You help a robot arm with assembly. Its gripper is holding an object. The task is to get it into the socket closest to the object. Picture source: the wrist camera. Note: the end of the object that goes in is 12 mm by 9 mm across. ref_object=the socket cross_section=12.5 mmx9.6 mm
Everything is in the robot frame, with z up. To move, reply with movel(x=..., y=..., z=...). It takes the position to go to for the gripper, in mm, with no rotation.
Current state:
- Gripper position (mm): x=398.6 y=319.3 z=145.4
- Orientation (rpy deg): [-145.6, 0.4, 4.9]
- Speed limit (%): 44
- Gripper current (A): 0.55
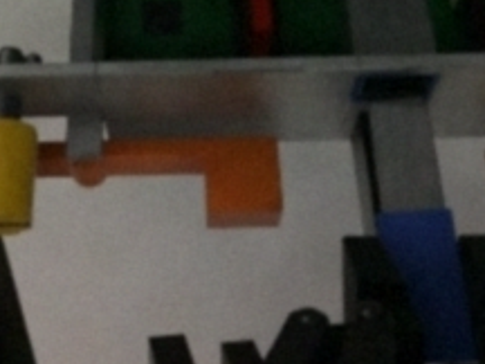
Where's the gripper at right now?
x=398.6 y=319.3 z=145.4
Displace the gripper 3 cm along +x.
movel(x=428.6, y=319.3, z=145.4)
